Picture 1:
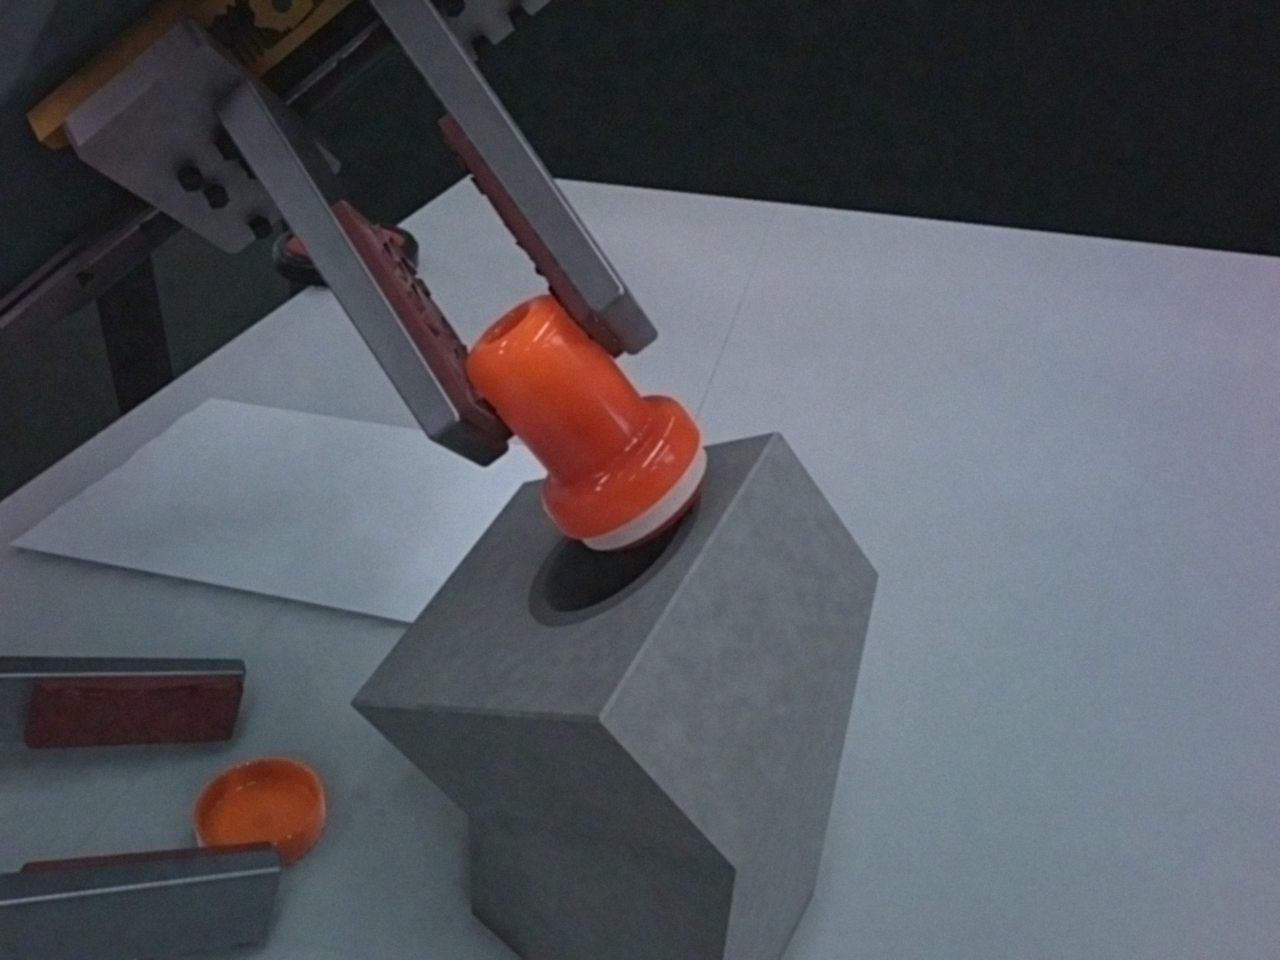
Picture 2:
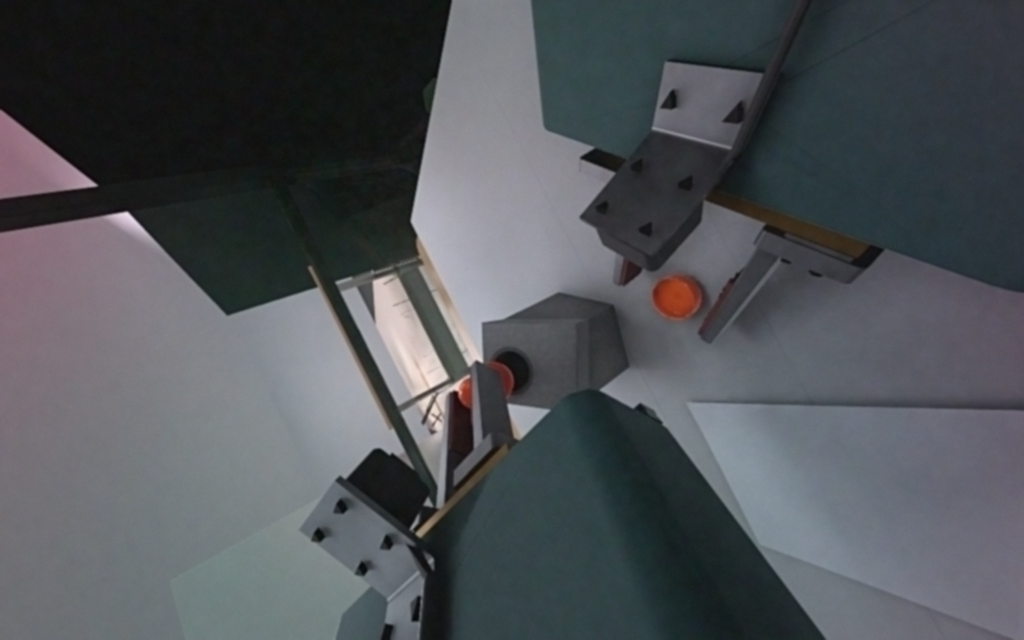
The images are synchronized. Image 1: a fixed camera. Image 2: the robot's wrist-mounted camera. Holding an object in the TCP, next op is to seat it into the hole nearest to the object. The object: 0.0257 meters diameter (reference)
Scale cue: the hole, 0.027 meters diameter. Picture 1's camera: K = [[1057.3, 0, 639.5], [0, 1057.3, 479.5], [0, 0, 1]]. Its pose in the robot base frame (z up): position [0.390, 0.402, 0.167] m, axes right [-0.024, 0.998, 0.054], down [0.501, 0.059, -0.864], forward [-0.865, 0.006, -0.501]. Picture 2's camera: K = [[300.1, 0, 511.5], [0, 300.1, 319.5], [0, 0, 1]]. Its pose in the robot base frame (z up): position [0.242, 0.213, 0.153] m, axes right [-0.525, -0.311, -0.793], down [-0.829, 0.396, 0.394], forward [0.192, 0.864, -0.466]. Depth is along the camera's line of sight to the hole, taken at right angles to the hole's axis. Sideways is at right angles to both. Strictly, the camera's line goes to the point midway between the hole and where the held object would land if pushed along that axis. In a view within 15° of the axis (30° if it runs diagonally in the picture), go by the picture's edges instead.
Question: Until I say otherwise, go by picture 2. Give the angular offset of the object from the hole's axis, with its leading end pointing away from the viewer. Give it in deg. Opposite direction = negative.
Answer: 0
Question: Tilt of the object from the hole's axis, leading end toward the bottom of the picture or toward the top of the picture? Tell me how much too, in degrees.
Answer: 0 deg
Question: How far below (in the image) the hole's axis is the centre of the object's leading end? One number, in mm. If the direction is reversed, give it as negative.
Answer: +1.6
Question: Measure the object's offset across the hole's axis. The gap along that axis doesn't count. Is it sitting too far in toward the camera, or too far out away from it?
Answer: Too far out away from it
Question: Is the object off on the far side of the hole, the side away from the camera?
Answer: Yes
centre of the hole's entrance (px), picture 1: [612, 547]
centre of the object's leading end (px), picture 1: [650, 503]
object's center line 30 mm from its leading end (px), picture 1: [529, 354]
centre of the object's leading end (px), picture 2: [499, 379]
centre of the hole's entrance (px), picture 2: [510, 371]
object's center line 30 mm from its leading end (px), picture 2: [474, 392]
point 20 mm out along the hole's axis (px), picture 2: [495, 378]
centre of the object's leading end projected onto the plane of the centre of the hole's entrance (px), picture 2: [501, 378]
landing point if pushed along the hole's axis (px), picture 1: [661, 517]
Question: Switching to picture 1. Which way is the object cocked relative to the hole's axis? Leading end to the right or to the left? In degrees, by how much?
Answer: right, 1 deg
